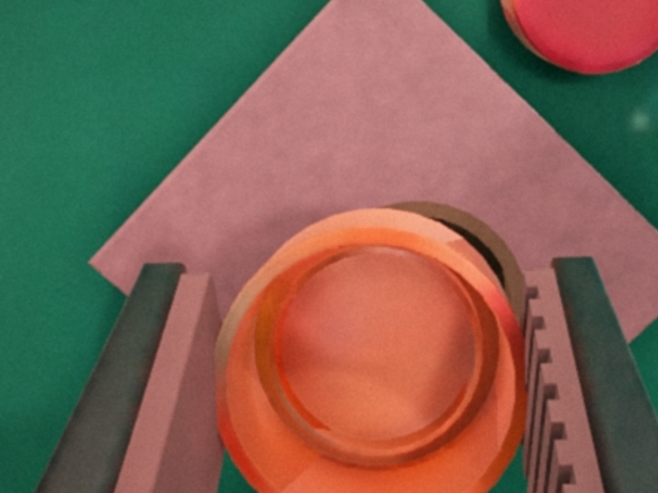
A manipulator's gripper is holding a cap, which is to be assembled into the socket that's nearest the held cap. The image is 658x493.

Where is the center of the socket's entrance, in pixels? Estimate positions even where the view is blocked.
(414, 309)
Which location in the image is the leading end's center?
(377, 342)
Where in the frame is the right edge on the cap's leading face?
(513, 340)
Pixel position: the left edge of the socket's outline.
(316, 310)
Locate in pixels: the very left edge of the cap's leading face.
(240, 343)
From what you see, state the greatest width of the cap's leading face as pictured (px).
271 px
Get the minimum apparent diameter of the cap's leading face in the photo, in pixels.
265 px
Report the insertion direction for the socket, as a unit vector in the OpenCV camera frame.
[0.00, -0.21, 0.98]
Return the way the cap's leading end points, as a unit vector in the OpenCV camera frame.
[0.00, -0.06, 1.00]
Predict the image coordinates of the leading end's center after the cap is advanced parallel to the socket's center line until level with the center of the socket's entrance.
(382, 227)
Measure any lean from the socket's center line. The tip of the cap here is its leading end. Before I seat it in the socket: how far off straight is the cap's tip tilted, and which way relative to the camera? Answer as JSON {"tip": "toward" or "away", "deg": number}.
{"tip": "away", "deg": 9}
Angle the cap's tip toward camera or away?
toward
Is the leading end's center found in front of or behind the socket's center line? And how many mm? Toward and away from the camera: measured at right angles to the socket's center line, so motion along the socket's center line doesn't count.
In front, 15.0 mm
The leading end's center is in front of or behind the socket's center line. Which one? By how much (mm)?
In front, 15.0 mm
